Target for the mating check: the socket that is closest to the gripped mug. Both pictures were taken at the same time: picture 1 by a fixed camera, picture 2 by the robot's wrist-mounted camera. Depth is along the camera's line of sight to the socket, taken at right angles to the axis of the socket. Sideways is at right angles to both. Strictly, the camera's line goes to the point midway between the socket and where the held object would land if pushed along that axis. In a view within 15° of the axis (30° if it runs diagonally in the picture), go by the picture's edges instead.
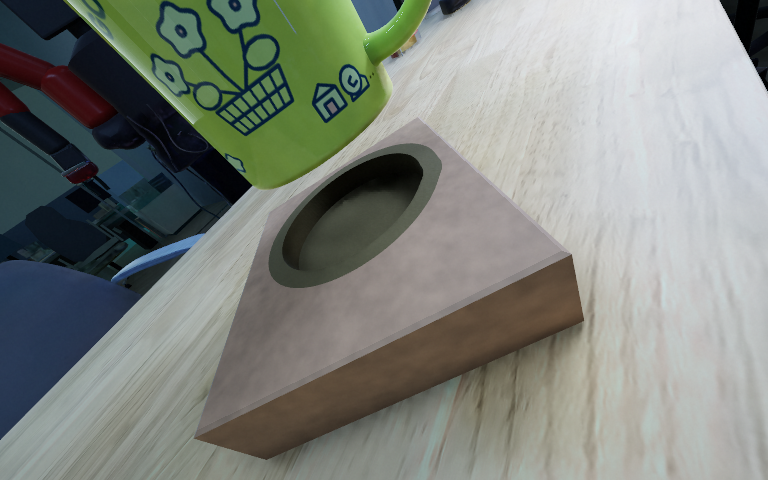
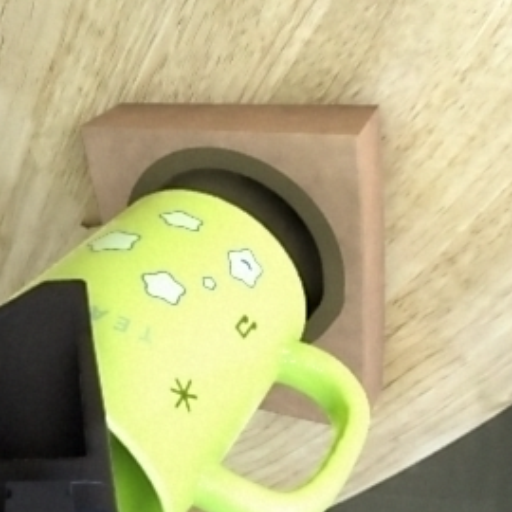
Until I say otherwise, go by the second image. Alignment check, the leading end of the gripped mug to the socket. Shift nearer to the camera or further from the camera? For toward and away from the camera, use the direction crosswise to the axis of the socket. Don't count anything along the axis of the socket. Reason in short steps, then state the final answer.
The second image: leading end at (205, 284), socket at (228, 260)
The first image: leading end at (322, 136), socket at (347, 204)
Let g be the gap along the axis, d the offset away from the second image's camera, and s the offset to the right in the second image
s ≈ -0.5 mm
In the second image it looks 12.5 mm out along the axis: 0.68 g + 0.74 d = 12.5
In the first image it looks 34.3 mm out along the axis: 0.91 g - 0.24 d - 0.34 s = 34.3
Solving: g = 33.8 mm, d = -14.1 mm
Final answer: further
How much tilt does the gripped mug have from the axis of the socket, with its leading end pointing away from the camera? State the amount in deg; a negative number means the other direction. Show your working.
If it were straight, the gripped mug would be seen about 45° from end-on
It's seen about 46° from end-on
Its tail end leans 46 - 45 = 1° further from the camera, so its leading end points nearer to the camera
Final answer: -1
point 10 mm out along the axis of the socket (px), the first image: (337, 190)
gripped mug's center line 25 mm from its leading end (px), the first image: (288, 89)
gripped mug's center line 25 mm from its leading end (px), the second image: (172, 322)
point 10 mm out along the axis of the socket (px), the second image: (217, 272)
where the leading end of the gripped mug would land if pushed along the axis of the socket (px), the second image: (243, 241)
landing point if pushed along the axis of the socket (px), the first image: (359, 187)
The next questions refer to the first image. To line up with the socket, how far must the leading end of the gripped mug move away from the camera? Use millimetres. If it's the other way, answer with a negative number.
-8.9
